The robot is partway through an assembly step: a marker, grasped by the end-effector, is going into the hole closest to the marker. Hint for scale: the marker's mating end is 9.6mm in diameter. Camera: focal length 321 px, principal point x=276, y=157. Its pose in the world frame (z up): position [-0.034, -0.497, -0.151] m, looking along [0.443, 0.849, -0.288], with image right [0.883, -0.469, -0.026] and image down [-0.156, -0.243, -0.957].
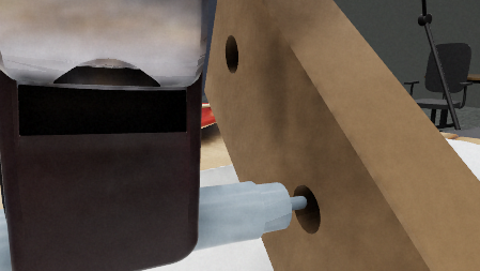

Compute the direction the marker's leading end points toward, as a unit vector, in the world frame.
[0.99, 0.02, -0.10]
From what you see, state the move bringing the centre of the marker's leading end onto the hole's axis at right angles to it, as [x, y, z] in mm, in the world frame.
[0.0, 0.5, -2.1]
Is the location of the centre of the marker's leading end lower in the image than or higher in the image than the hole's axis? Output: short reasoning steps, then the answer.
Leading end at x=306, y=201, hole at x=305, y=209
Gap along the axis ≈ 0.3 mm
Pushed straight in, it lands at x=307, y=201
Its miss has a component of 7.3 px up in the image
Scale that way ≈ 4.63 px/mm
Offset = 7.3 / 4.63 = 1.6 mm
Answer: higher
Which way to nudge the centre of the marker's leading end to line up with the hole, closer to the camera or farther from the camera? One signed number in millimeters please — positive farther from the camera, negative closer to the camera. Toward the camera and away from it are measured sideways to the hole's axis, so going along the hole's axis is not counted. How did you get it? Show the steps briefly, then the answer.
Leading end at x=306, y=201, hole at x=305, y=209
Gap along the axis ≈ 0.3 mm
Pushed straight in, it lands at x=307, y=201
Its miss has a component of 3.2 px closer to the camera
Scale that way ≈ 2.25 px/mm
Offset = 3.2 / 2.25 = 1.4 mm
Answer: 1.4
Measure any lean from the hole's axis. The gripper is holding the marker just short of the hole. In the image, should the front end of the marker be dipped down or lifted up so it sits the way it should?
up
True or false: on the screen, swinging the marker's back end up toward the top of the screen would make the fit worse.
True
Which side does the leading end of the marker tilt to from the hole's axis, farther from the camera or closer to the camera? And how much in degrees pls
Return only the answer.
farther, 4°
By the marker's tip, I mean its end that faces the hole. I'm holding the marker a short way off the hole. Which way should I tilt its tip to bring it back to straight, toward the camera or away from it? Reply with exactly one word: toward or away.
toward
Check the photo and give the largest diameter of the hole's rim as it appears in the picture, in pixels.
51 px
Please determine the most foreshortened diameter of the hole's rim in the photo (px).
24 px
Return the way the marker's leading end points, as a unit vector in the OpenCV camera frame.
[0.87, -0.06, 0.48]
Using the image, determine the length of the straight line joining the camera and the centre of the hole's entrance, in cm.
7.2 cm
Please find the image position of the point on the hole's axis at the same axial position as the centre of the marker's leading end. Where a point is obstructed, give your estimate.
x=304, y=209
